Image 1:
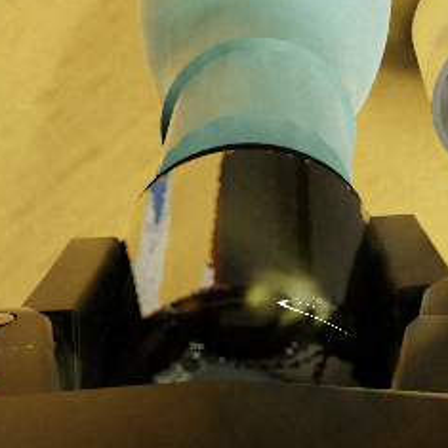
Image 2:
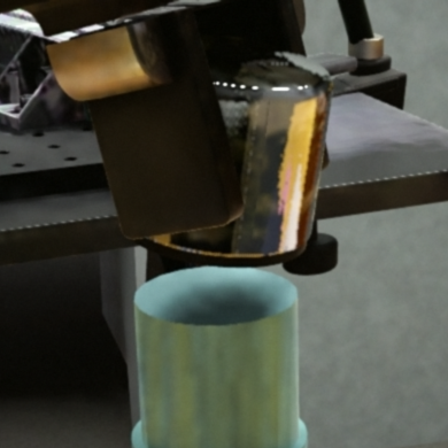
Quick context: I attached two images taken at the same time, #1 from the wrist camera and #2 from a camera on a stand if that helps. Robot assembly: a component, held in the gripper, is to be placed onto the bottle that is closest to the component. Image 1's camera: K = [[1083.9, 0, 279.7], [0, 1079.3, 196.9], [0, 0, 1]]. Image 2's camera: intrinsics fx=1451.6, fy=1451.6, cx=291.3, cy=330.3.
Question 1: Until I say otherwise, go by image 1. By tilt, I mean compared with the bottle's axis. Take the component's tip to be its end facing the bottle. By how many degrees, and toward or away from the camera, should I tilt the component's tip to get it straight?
7.4 degrees, away from the camera.
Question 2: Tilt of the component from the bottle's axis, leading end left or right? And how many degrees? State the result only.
1.2° left
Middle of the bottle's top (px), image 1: [252, 207]
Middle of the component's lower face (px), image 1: [250, 245]
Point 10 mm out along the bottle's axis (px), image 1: [251, 238]
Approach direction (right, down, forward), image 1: [0.00, -0.45, 0.89]
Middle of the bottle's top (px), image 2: [215, 293]
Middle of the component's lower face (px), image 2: [213, 232]
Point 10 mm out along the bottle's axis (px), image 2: [215, 245]
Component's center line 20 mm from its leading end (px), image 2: [224, 132]
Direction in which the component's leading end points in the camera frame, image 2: [-0.12, 0.90, 0.42]
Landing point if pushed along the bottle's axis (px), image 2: [214, 293]
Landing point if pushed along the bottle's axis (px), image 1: [252, 206]
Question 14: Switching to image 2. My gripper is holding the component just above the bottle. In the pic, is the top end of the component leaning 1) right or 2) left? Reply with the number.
1
